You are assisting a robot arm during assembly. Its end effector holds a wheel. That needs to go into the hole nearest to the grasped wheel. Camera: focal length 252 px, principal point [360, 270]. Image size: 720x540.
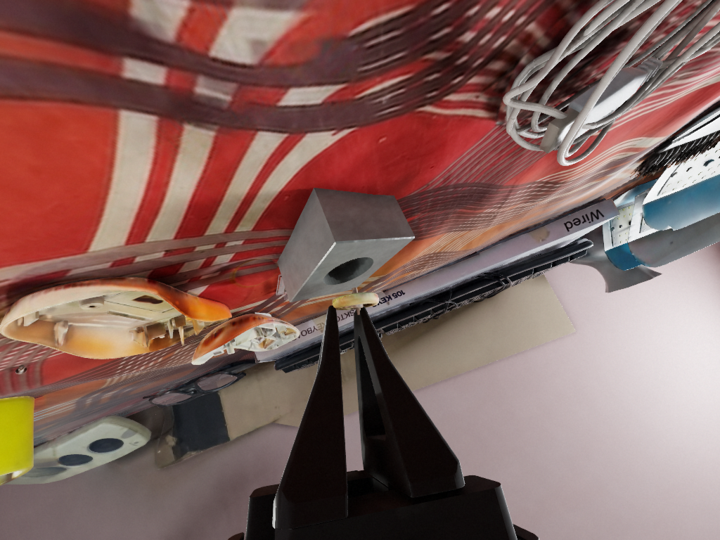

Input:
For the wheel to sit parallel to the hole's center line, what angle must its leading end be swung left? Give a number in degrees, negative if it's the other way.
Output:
15
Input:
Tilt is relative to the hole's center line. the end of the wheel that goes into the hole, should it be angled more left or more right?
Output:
left
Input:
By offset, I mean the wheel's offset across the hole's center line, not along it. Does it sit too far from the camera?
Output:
Yes.
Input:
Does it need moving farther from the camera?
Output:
No.
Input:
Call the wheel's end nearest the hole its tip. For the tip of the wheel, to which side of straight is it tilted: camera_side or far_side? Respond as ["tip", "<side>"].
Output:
["tip", "camera_side"]
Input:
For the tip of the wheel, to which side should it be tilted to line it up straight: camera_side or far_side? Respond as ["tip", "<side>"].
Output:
["tip", "far_side"]
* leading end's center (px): [354, 288]
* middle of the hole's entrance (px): [348, 272]
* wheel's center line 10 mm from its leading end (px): [356, 307]
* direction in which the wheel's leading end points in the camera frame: [-0.12, -0.96, 0.24]
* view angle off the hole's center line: 72°
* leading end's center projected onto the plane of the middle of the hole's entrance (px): [350, 277]
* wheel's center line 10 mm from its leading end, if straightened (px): [361, 305]
